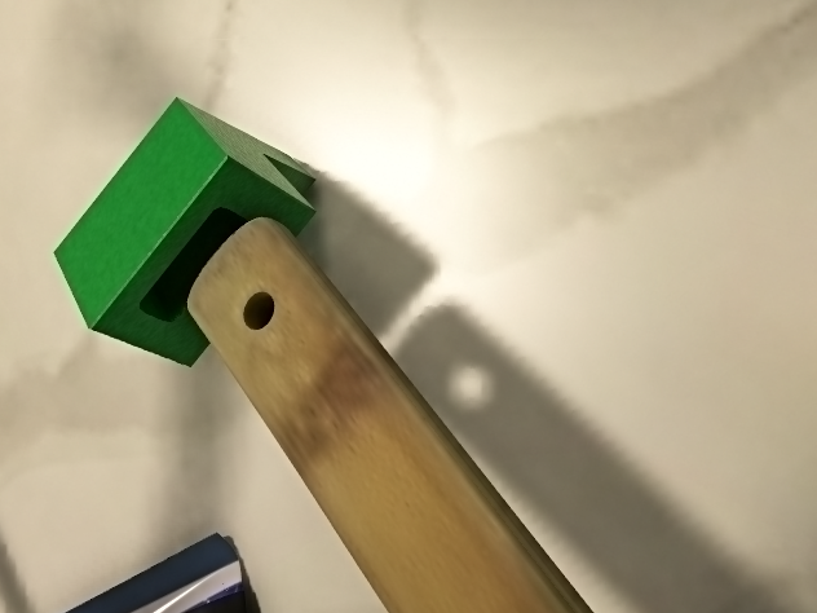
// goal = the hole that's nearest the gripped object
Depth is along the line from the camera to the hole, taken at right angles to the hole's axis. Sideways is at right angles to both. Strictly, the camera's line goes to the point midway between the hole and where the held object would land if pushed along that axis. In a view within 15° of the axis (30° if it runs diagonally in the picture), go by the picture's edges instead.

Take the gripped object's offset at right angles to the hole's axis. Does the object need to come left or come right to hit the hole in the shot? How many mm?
Left, 6.3 mm
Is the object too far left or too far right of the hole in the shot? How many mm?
Right, 6.3 mm
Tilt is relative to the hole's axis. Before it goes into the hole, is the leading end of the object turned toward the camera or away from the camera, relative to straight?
toward
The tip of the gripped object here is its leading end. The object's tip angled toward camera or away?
toward
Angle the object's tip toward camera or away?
away
